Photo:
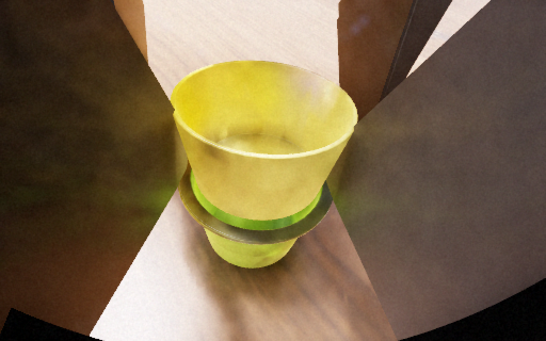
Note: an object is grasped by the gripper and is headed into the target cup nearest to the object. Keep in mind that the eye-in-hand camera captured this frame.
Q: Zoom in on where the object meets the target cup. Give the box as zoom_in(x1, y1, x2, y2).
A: zoom_in(140, 40, 380, 280)
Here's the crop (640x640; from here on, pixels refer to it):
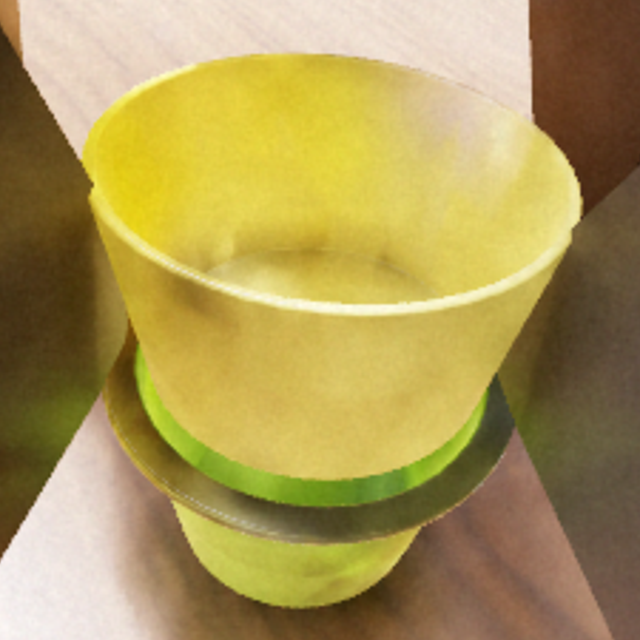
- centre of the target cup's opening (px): [316, 354]
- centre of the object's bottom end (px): [318, 349]
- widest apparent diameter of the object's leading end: 337 px
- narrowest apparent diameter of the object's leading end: 231 px
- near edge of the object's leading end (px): [303, 481]
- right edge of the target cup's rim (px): [487, 374]
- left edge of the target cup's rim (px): [140, 334]
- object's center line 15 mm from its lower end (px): [327, 254]
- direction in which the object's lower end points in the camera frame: [-0.10, 0.73, 0.67]
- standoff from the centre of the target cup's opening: 5.0 mm
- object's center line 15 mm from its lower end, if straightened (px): [329, 259]
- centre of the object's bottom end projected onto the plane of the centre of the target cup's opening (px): [315, 375]
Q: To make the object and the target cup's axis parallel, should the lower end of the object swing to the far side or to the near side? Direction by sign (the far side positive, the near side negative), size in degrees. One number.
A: +4
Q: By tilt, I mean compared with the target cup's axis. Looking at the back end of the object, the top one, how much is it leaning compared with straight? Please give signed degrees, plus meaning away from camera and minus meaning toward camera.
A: +4°
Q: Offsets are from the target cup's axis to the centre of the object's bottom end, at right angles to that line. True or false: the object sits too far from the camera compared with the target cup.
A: False
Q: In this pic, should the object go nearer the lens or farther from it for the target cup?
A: Farther
